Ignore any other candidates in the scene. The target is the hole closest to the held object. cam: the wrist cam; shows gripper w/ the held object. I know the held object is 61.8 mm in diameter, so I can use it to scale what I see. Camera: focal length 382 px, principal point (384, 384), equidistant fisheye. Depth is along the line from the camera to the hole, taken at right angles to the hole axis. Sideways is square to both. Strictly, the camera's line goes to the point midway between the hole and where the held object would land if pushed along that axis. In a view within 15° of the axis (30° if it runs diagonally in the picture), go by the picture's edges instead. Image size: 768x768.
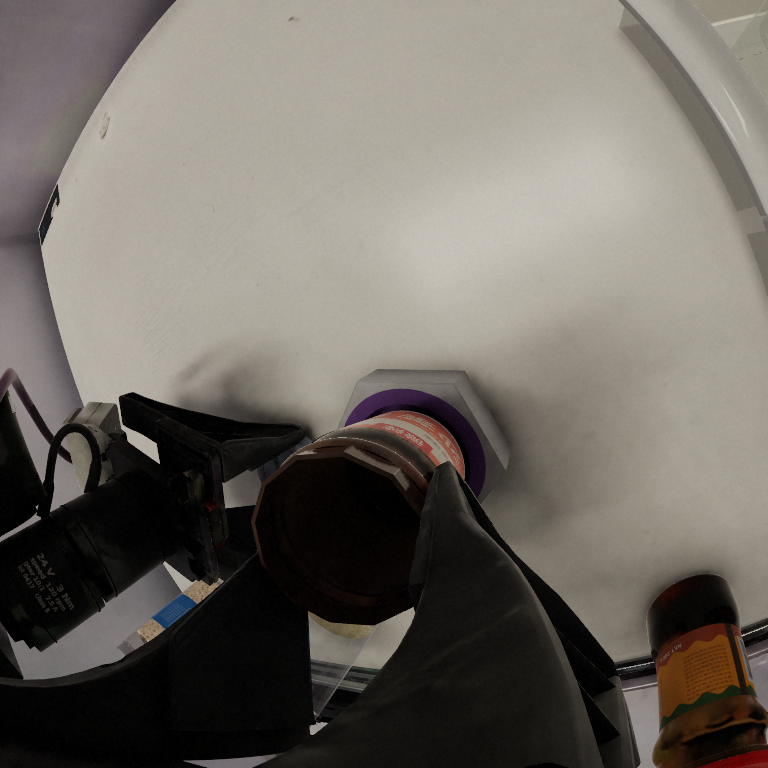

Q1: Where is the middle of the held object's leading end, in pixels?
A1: (404, 469)
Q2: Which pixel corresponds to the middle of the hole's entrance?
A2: (409, 462)
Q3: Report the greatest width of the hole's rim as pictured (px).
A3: 122 px
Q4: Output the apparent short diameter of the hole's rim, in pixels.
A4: 101 px
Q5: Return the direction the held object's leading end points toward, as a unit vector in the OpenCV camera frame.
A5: [0.25, -0.01, 0.97]
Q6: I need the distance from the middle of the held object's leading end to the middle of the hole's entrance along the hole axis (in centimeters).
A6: 0.83 cm
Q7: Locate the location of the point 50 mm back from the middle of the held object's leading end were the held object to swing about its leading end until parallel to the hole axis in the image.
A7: (361, 525)
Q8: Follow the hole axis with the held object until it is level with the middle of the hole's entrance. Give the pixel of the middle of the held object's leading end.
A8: (410, 462)
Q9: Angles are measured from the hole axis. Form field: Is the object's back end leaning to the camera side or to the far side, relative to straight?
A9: The back end leans 18° to the camera side.
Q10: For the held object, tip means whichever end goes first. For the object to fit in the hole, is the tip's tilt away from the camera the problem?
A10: Yes
